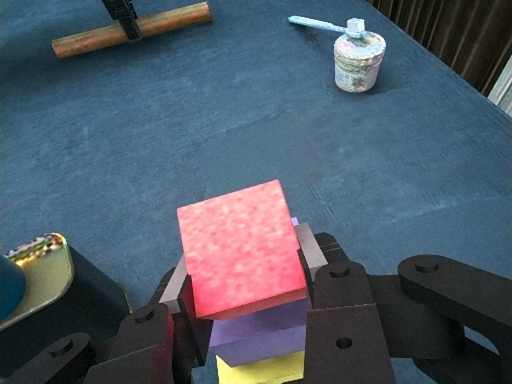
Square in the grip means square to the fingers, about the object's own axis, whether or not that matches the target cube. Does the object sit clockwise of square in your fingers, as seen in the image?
No
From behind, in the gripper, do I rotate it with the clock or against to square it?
with
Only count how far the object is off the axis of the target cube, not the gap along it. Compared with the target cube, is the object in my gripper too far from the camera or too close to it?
It's too close to the camera.
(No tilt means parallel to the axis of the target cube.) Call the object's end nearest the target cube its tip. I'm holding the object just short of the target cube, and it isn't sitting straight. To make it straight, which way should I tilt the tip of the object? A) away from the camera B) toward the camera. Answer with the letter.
B
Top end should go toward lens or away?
away
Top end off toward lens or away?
toward
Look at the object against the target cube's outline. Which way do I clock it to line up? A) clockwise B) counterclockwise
A
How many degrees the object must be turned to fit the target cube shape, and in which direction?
2° clockwise
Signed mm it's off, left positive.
-0.7 mm
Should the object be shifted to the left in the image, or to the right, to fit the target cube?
It should be shifted to the left.
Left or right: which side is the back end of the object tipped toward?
Left
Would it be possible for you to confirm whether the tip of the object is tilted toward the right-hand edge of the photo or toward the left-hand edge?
It is tilted toward the right-hand edge.
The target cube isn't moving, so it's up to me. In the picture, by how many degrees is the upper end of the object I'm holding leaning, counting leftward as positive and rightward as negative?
4°
